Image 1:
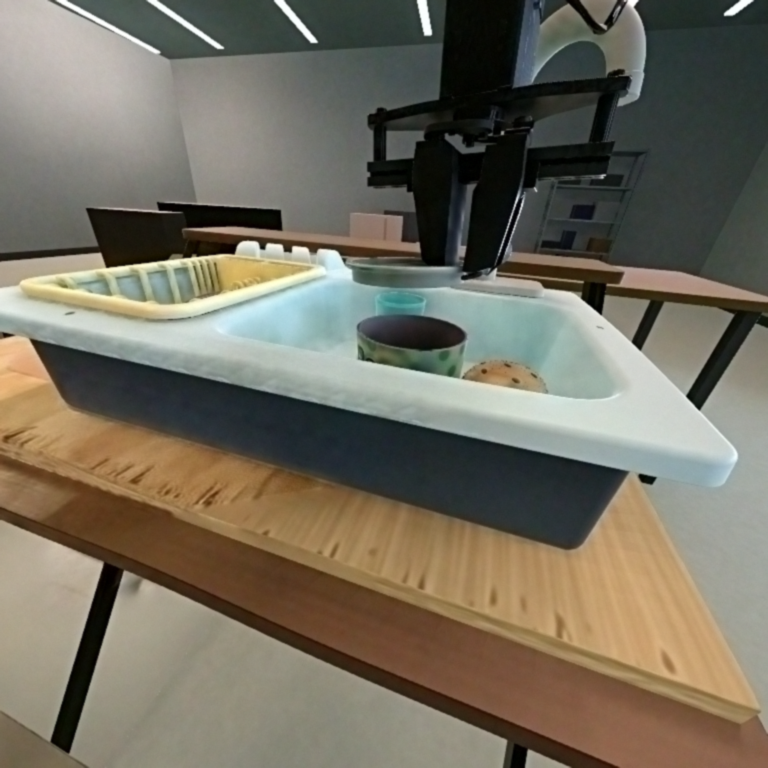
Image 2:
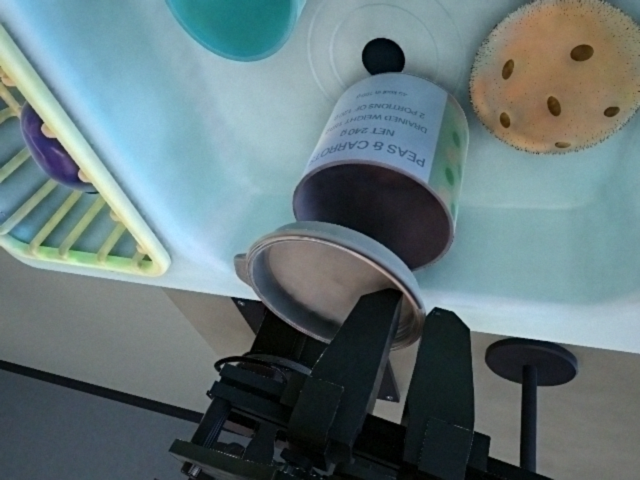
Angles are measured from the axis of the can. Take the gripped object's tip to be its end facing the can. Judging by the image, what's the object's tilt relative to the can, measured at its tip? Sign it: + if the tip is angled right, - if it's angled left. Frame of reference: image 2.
4°
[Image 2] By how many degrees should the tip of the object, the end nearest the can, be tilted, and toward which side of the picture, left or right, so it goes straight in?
4° to the left
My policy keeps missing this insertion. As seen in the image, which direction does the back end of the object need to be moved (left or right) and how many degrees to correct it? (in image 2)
Right, 4 degrees
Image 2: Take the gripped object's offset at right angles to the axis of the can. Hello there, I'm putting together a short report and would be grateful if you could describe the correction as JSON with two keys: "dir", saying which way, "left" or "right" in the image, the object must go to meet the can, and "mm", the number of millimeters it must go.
{"dir": "right", "mm": 4.4}
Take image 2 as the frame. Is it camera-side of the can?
No.
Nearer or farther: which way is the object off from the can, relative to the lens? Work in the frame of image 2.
Farther
